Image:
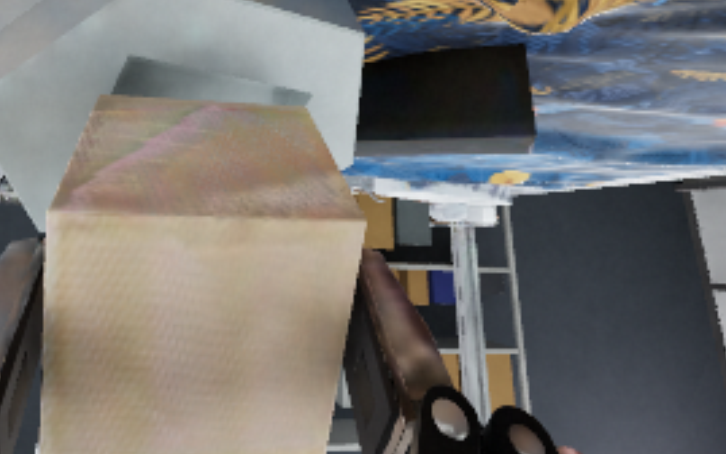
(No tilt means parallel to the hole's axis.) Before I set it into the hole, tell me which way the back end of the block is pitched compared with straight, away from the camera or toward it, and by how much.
Toward the camera by 26°
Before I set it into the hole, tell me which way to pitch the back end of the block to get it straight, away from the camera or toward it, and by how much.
Away from the camera by 26°
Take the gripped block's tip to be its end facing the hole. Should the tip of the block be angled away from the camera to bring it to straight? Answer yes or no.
no
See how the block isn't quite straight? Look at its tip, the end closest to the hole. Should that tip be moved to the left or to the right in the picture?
Left
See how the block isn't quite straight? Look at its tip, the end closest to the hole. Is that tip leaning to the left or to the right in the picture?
Right
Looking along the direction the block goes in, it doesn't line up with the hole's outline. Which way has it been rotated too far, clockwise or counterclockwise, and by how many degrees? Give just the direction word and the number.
counterclockwise 16
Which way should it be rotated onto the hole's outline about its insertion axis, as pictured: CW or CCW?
CW
